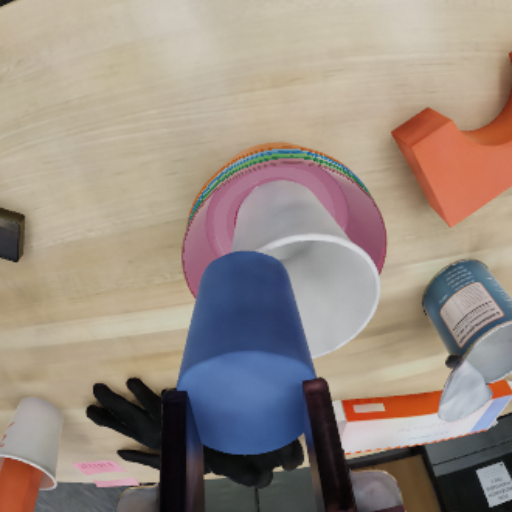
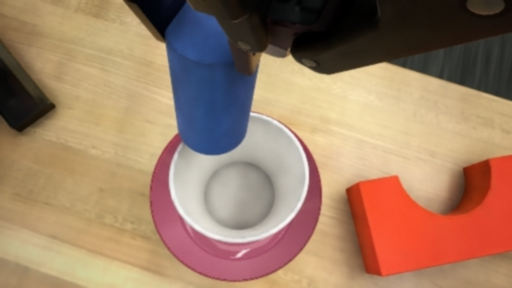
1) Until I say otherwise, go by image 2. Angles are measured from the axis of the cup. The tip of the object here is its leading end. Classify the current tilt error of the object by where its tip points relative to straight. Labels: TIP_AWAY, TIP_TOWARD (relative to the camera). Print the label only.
TIP_TOWARD
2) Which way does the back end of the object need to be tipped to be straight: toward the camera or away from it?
The back end needs to be tipped toward the camera.
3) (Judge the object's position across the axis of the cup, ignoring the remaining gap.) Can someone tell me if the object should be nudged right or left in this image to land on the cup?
It should be nudged right.
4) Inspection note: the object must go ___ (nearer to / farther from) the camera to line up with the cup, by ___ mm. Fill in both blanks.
Nearer to, 29 mm
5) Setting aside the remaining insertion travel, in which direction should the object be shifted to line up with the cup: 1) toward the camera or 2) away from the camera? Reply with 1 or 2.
1
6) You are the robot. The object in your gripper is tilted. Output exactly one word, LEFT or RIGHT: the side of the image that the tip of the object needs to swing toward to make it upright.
RIGHT
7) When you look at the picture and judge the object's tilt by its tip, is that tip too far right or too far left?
The tip is too far left.
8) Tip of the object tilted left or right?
Left
